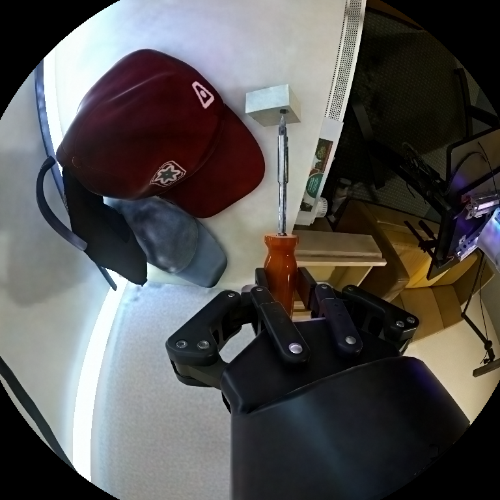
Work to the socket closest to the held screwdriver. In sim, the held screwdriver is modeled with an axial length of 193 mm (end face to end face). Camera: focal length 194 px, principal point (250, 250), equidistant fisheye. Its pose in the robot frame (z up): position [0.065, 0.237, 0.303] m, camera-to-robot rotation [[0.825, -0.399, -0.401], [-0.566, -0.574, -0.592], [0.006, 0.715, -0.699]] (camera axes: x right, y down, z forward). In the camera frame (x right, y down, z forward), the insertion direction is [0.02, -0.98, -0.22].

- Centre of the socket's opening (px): (283, 111)
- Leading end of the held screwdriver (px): (282, 115)
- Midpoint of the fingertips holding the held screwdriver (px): (280, 277)
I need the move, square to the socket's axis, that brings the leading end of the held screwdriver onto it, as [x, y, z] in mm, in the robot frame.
[1.0, -1.9, -1.5]
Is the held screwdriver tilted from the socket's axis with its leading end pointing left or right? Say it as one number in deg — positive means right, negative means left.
-1
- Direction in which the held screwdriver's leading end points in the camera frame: [0.01, -0.98, -0.21]
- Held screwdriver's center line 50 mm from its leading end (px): (283, 168)
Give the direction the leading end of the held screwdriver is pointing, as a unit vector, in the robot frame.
[0.48, 0.68, -0.55]
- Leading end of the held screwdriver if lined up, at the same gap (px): (283, 116)
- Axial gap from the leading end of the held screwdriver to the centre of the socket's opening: 5.8 mm
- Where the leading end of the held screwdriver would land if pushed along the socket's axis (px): (282, 110)
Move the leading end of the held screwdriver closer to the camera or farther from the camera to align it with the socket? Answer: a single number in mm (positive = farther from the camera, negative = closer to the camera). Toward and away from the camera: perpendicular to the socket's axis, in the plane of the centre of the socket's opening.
+2.1
